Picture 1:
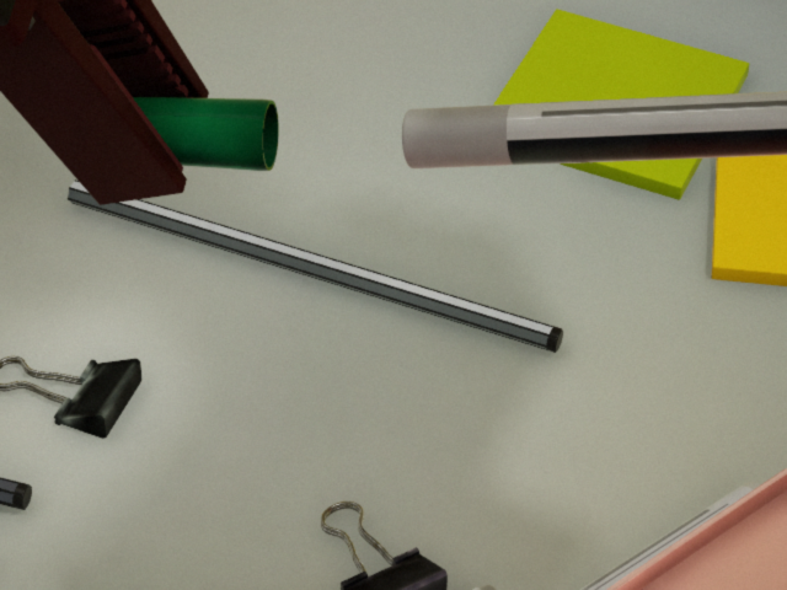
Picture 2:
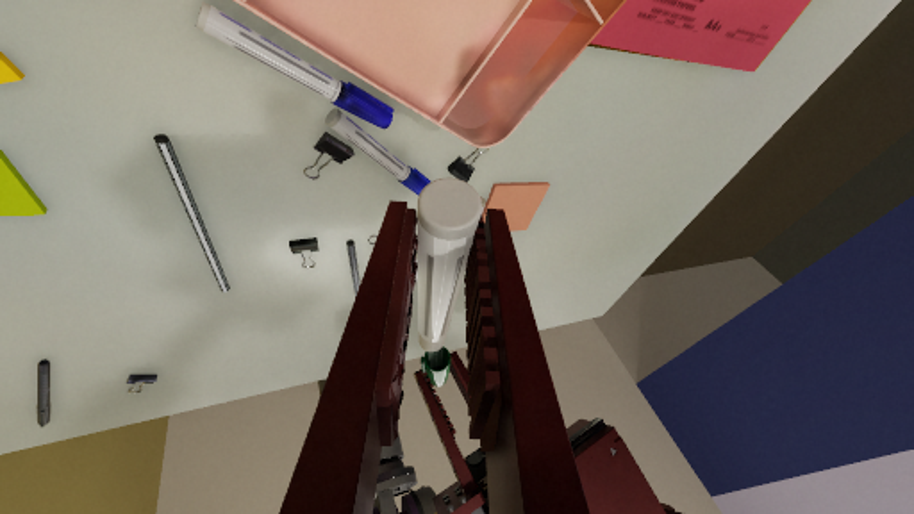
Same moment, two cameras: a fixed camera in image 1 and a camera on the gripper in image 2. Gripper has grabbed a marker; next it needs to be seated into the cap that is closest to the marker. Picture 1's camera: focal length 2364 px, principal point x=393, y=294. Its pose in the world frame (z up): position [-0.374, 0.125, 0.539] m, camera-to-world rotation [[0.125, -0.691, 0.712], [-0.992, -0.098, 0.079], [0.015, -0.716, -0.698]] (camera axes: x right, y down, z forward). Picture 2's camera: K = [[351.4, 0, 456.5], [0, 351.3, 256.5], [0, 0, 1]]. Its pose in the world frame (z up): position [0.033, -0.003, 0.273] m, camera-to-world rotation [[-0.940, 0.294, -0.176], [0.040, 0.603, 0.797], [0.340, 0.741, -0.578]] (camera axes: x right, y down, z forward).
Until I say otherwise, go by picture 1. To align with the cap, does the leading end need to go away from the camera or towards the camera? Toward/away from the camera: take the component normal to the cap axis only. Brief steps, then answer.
Picture 1: leading end at x=408, y=139, cap at x=270, y=135
Picture 2: leading end at x=431, y=339, cap at x=437, y=357
Let g be the gap along the axis, d the offset away from picture 1's camera, and s the offset downward in picture 1
s ≈ -0.6 mm
In picture 1 it looks 30.9 mm out along the axis: 0.97 g + 0.23 d = 30.9
In picture 2 it looks -2.3 mm across the axis (right is positive): -0.9 d + 0.43 s = -2.3
Solving: g = 31.3 mm, d = 2.3 mm
So: towards

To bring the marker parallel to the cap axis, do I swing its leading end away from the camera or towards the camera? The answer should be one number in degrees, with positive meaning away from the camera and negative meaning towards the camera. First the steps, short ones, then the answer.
If it were straight, the marker would be seen about 80° from end-on
It's seen about 74° from end-on
Its tail end leans 80 - 74 = 6° towards the camera, so its leading end points away from the camera
So: -6

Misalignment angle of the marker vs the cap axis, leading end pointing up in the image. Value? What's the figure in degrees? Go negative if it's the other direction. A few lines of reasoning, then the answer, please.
Leading end at x=408, y=139
50 mm back along its center line: x=629, y=129
If it were straight, that would be at x=632, y=148
The difference has a component of 18.9 px up in the image
At about 4.58 px/mm, that's 18.9 / 4.58 = 4.1 mm
Its tail end leans asin(4.1 / 50) = 5° that way, so its leading end points down in the image
So: -5
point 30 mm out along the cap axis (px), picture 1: x=401, y=141
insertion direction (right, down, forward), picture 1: [-0.98, -0.05, 0.17]
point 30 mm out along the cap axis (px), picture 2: x=436, y=340
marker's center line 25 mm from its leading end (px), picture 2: x=433, y=326
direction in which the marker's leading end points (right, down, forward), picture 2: [-0.10, 0.44, 0.89]
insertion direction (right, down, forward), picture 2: [-0.03, 0.54, 0.84]
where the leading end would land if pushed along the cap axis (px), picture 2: x=433, y=357
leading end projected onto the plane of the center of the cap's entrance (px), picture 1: x=273, y=133

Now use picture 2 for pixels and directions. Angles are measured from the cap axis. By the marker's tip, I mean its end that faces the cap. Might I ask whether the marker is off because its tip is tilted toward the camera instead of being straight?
No

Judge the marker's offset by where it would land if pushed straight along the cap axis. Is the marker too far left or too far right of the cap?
left
